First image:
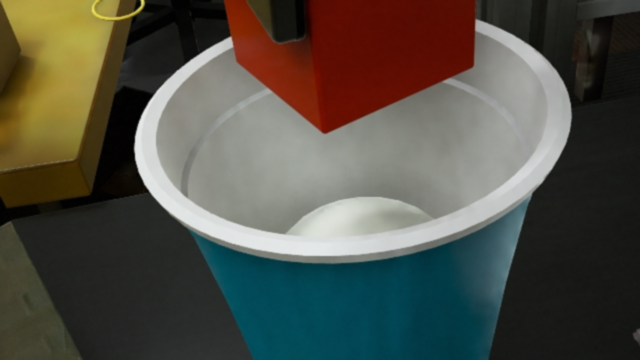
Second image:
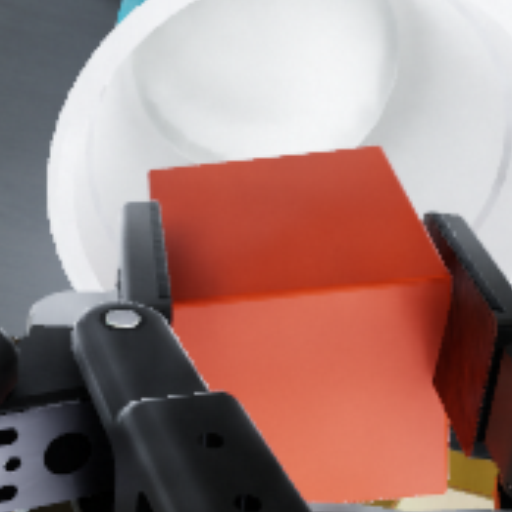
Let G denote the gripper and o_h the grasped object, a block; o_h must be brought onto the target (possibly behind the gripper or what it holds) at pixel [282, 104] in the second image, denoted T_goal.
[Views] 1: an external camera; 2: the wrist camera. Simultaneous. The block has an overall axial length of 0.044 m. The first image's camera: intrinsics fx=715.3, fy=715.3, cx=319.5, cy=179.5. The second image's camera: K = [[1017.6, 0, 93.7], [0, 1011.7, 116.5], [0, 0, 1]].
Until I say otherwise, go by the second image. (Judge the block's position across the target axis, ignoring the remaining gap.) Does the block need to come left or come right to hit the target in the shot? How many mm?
Right, 12.0 mm

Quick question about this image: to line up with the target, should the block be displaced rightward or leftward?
It should be displaced rightward.

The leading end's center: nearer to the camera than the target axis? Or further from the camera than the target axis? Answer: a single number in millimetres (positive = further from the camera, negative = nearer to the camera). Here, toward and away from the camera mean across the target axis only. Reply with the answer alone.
+10.0

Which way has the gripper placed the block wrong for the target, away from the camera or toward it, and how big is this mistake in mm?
Away from the camera, 10.0 mm.

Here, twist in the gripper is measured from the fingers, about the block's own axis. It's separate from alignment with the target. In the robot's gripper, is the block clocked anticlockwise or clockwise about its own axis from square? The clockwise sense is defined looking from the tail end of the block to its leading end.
anticlockwise

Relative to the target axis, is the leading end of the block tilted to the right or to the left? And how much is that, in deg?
right, 1 deg
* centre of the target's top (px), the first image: (360, 227)
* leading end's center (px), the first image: (350, 65)
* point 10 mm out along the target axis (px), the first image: (357, 199)
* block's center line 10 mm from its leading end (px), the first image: (347, 29)
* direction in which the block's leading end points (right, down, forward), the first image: [0.11, 0.78, 0.62]
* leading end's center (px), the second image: (270, 253)
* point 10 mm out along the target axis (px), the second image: (289, 123)
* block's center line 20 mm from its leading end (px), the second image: (285, 314)
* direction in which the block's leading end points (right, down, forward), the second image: [0.02, -0.43, 0.90]
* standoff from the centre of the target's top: 41.3 mm
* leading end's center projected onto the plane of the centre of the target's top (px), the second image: (243, 157)
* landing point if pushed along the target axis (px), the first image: (362, 190)

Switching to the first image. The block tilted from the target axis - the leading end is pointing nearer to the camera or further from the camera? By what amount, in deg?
0 deg
